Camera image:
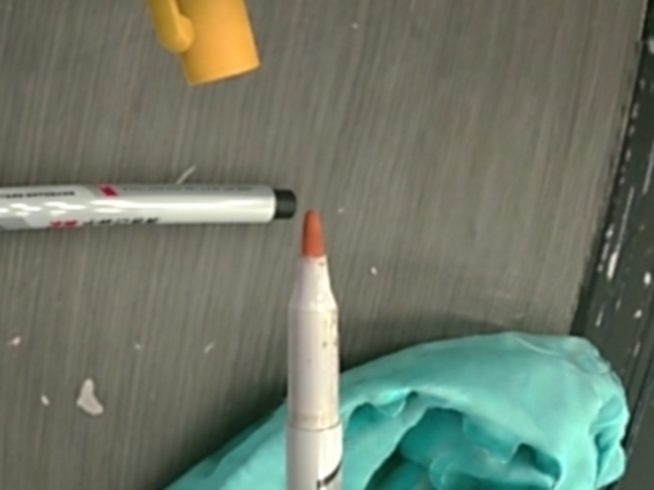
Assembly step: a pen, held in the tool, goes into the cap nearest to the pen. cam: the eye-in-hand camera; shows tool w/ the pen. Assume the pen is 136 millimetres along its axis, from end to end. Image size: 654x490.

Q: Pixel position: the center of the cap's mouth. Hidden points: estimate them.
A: x=223, y=74

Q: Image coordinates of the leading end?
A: x=311, y=209

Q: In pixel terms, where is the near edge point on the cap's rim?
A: x=223, y=77

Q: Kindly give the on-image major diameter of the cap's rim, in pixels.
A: 62

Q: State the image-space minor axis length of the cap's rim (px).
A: 4

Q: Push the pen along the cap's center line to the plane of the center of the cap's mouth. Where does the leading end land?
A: x=273, y=60

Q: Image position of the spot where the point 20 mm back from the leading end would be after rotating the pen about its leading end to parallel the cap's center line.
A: x=336, y=320

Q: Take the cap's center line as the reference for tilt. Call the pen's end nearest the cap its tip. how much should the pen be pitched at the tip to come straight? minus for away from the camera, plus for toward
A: +8°

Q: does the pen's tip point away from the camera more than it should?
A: yes

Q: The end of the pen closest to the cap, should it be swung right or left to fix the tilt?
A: It should be swung left.

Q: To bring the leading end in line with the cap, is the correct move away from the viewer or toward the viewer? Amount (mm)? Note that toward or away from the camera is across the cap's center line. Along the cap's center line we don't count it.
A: Unclear from this view: probably between 10.0 mm toward and 3.0 mm away. A closer look or another angle would help.
